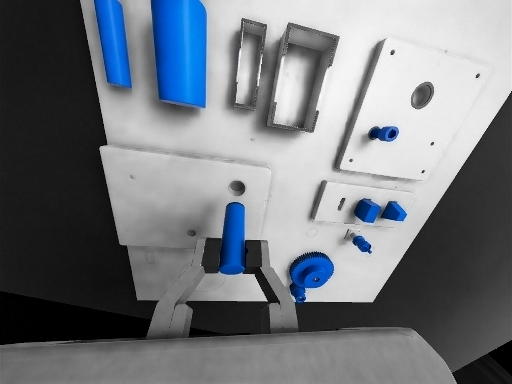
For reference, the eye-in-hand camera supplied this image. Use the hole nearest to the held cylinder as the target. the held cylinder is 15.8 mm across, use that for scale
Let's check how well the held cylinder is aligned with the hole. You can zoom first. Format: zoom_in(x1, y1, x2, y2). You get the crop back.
zoom_in(170, 150, 310, 290)
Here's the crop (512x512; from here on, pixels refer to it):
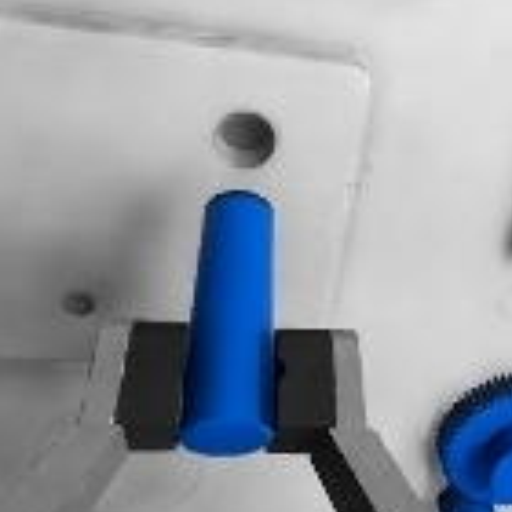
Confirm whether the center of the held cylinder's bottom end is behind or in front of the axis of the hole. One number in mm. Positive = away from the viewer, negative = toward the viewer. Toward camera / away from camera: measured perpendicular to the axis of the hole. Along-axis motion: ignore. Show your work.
Leading end at [239, 212], hole at [244, 141]
Gap along the axis ≈ 31.7 mm
Pushed straight in, it lands at [242, 157]
Its miss has a component of 16.0 px away from the viewer
Scale that way ≈ 3.35 px/mm
Offset = 16.0 / 3.35 = 4.8 mm
Answer: +4.8
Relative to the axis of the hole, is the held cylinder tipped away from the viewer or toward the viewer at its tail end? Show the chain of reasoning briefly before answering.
If it were straight, the held cylinder would be seen about 29° from end-on
It's seen about 50° from end-on
Its tail end leans 50 - 29 = 21° away from the viewer, so its leading end points toward the viewer
Answer: Away
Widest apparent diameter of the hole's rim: 62 px
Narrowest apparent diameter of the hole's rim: 57 px
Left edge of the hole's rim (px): [213, 139]
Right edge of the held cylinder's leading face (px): [273, 213]
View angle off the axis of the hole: 22°
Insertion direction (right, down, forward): [-0.09, -0.39, 0.92]
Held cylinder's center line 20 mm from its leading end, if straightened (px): [236, 261]
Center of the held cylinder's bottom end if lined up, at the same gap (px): [241, 193]
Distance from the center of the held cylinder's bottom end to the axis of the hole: 4.8 mm
